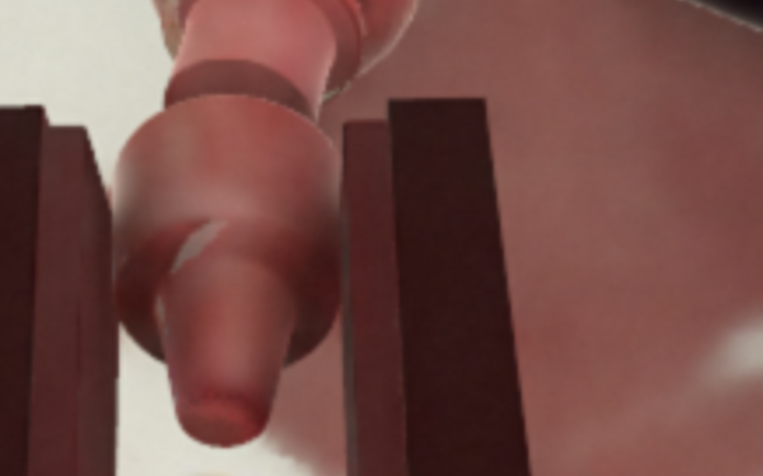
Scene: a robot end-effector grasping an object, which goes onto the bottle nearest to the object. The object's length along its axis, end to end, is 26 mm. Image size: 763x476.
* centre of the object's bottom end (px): [228, 182]
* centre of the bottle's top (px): [237, 117]
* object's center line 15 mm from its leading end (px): [225, 312]
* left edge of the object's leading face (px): [114, 161]
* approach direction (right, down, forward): [0.24, -0.61, 0.76]
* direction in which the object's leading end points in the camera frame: [0.07, -0.56, 0.83]
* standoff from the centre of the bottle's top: 6 mm
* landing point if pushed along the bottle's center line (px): [241, 137]
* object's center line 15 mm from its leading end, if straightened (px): [189, 319]

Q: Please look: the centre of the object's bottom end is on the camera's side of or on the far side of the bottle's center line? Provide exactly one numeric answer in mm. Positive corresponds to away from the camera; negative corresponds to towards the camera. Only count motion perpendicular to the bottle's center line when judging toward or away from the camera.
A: 2

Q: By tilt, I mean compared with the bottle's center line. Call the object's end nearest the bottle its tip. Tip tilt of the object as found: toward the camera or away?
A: As found, the tip is tilted 6° away from the camera.

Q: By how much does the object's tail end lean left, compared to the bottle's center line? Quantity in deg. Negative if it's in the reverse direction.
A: -9

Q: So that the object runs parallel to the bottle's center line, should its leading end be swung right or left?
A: right
